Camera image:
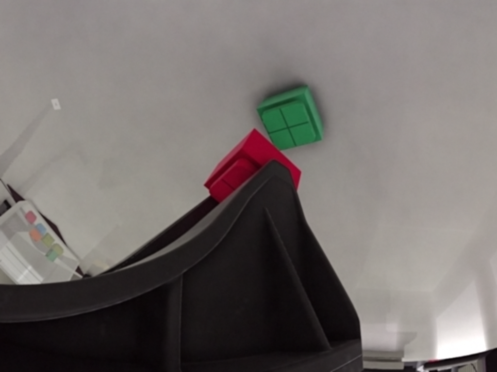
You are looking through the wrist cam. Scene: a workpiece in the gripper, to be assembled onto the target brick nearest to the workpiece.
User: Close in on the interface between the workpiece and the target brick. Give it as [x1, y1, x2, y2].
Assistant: [190, 100, 330, 240]
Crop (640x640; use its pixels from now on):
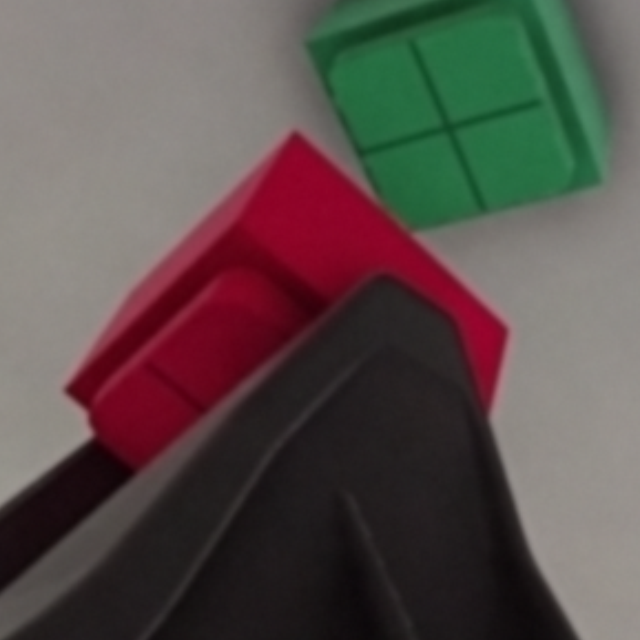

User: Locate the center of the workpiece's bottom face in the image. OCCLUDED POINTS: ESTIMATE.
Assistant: (311, 309)

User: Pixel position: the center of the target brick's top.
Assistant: (448, 128)

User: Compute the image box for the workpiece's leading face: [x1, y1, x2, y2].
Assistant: [128, 127, 511, 459]

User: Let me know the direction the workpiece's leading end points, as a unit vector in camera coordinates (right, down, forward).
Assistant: [0.29, -0.61, 0.74]

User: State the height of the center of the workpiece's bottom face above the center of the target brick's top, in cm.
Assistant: 3.36 cm

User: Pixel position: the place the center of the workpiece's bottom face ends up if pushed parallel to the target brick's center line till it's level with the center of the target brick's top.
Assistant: (378, 171)

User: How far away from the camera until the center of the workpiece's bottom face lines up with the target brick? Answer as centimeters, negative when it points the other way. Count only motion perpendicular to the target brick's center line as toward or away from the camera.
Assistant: -1.05

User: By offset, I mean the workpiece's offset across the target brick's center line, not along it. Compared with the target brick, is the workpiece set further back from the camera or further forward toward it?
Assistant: Further back

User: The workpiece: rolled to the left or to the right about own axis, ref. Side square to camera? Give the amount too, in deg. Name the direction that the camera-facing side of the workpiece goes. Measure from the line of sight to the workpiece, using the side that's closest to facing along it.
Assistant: right, 20°

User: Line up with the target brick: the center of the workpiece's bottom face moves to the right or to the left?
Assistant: right

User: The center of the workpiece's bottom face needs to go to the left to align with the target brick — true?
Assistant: no

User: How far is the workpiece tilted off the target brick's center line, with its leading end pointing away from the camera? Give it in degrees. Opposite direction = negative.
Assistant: 0

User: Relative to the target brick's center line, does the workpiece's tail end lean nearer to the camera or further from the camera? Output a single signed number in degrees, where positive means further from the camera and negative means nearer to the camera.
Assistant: 0

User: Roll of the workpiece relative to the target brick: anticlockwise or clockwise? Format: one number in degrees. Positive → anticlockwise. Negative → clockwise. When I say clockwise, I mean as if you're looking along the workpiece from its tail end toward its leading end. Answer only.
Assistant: 24
